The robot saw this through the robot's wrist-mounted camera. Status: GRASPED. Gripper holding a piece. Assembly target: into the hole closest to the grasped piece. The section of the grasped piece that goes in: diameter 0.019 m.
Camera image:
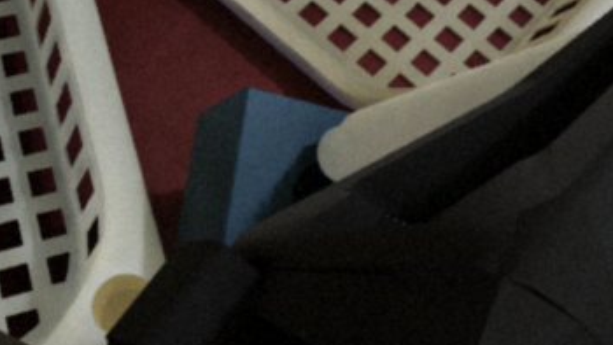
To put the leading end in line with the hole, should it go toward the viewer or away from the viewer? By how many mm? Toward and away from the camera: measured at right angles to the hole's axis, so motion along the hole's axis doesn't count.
Toward, 6.2 mm
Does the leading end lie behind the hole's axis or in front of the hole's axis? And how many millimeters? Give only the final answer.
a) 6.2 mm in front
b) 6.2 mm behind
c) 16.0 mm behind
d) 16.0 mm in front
b
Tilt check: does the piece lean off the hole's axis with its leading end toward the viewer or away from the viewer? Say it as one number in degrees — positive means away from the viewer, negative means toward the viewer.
-0.5
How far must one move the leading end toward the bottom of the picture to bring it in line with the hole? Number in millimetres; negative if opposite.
10.3
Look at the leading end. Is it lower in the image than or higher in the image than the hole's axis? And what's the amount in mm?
Higher, 10.3 mm
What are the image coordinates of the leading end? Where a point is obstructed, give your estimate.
(342, 154)
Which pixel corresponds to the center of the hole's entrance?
(329, 199)
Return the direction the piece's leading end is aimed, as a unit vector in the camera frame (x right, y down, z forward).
[-0.47, 0.13, 0.87]
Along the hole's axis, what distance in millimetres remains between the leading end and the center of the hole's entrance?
1.3 mm
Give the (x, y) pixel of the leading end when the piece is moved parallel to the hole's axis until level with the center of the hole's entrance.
(340, 155)
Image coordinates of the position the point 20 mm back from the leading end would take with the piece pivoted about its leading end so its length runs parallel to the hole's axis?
(380, 143)
